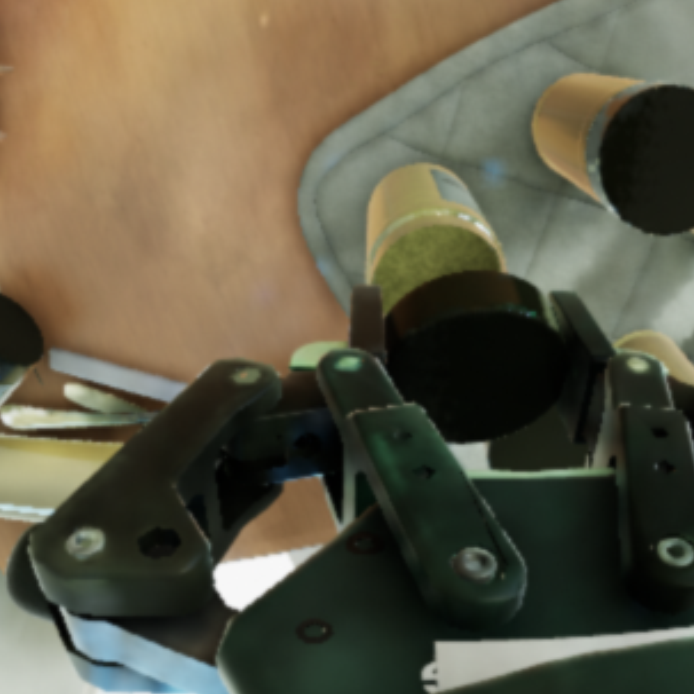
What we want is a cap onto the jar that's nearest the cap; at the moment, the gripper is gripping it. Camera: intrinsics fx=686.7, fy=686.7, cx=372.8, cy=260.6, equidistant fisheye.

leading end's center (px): (467, 343)
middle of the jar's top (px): (438, 282)
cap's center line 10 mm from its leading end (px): (474, 373)
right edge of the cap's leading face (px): (557, 321)
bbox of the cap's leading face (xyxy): [376, 269, 557, 404]
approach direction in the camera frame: [0.01, -0.32, 0.95]
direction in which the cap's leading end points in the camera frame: [-0.04, -0.59, 0.81]
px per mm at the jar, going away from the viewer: 3.2
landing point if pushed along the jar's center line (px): (450, 281)
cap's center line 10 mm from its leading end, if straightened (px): (473, 362)
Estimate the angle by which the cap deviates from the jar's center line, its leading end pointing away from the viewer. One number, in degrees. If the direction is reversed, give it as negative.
-17.8
